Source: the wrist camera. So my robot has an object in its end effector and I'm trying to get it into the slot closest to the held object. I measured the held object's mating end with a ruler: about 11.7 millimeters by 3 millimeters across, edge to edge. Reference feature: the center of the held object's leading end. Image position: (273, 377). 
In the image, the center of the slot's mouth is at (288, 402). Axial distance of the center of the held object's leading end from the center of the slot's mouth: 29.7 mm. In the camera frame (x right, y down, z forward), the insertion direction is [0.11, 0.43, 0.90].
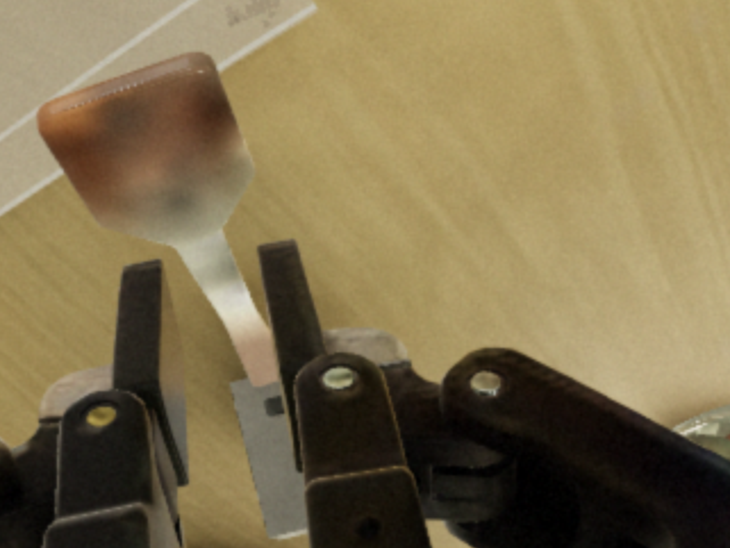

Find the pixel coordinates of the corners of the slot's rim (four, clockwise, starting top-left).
(263, 399), (309, 387), (313, 405), (267, 417)
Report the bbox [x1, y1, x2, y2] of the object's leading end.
[253, 367, 293, 387]
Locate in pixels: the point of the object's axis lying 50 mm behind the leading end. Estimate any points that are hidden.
(245, 326)
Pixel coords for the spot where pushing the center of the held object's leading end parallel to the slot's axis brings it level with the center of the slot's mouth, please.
(285, 396)
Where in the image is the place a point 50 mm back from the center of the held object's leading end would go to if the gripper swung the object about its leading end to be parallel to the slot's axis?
(243, 331)
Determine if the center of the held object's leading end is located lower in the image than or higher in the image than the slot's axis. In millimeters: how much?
higher, 2 mm
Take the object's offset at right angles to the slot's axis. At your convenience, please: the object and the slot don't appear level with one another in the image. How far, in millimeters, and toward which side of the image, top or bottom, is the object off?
Toward the top, 2 mm
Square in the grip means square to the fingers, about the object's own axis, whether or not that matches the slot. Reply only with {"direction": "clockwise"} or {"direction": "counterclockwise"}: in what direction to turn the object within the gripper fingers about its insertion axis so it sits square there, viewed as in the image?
{"direction": "clockwise"}
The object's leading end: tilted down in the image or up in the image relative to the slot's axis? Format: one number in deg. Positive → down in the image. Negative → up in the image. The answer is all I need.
1
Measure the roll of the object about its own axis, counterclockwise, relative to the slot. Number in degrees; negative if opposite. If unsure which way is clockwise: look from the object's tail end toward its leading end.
4
